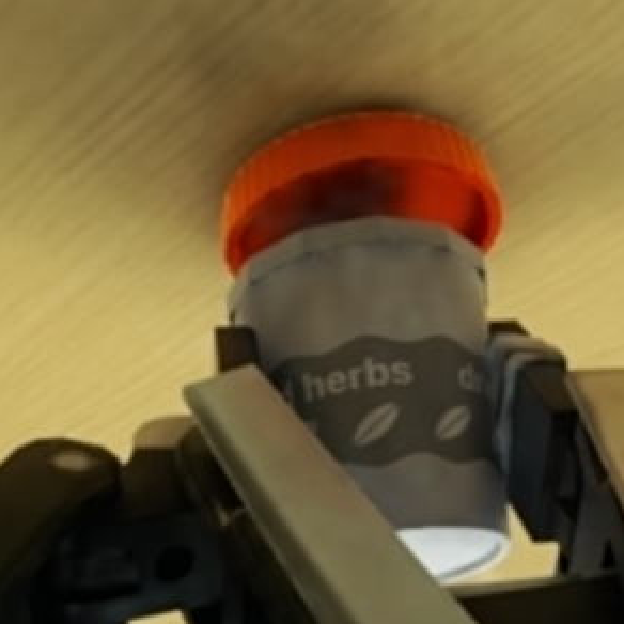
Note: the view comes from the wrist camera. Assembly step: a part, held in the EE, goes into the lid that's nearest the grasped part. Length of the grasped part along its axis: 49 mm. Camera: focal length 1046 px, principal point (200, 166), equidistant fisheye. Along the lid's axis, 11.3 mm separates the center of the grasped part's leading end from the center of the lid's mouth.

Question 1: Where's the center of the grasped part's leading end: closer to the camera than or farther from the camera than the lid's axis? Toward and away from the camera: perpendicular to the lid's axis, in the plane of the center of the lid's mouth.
closer

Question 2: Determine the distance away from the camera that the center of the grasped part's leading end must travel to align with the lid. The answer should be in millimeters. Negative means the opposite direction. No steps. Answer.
3.0

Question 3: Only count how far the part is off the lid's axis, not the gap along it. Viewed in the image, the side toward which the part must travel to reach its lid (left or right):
Right

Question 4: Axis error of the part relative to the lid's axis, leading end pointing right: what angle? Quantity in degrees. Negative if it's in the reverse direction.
1
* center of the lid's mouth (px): (365, 243)
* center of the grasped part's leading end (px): (357, 291)
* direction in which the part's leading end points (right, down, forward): [-0.04, -0.79, 0.61]
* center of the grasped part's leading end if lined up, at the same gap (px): (374, 296)
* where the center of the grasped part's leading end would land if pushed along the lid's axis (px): (348, 237)
